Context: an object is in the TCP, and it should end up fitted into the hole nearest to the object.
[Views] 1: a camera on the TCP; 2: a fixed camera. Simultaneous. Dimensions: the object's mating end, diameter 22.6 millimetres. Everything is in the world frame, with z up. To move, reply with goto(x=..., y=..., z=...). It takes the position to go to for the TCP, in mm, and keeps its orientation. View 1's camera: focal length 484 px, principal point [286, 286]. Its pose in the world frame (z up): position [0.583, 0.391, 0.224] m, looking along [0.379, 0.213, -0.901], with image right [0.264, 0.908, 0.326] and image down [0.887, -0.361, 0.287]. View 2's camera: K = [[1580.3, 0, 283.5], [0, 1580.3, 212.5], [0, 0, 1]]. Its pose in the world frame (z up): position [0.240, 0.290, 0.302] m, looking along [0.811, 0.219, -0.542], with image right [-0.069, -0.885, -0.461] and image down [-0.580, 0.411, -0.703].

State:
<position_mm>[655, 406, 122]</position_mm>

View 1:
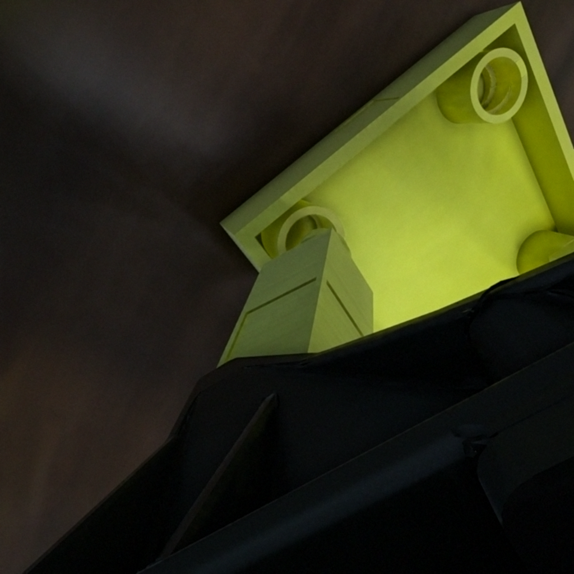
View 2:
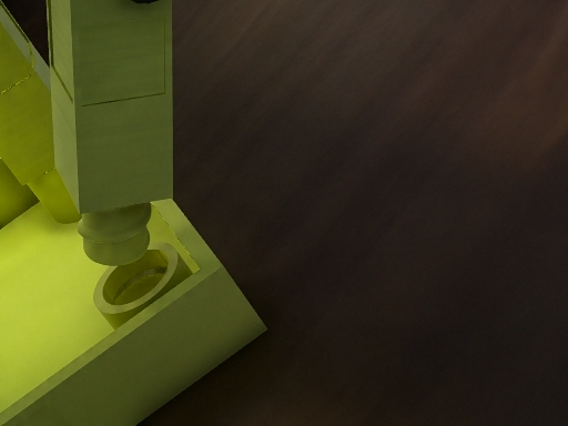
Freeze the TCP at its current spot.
goto(x=655, y=406, z=122)
